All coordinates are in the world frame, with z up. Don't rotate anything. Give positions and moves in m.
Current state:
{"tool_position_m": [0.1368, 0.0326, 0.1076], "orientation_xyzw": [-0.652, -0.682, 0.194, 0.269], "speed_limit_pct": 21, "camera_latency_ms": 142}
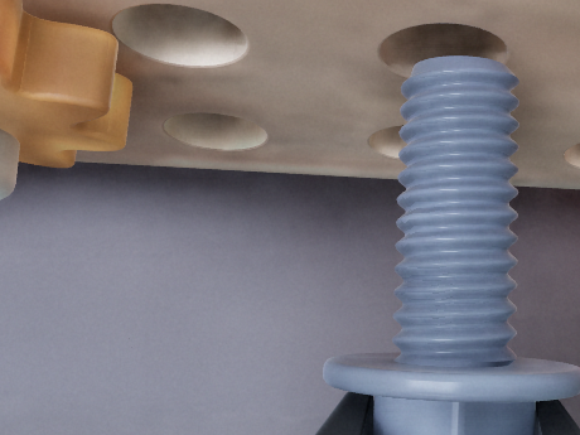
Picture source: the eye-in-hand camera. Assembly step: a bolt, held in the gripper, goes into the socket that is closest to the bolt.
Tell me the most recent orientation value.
[-0.652, -0.682, 0.194, 0.269]

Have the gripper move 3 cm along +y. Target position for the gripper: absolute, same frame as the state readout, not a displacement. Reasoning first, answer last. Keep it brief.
Now at [0.1368, 0.0326, 0.1076]
Move by [0.0000, 0.0300, 0.0000]
x: 0.1368 + 0.0000 = 0.1368
y: 0.0326 + 0.0300 = 0.0626
z: 0.1076 + 0.0000 = 0.1076
Final answer: [0.1368, 0.0626, 0.1076]
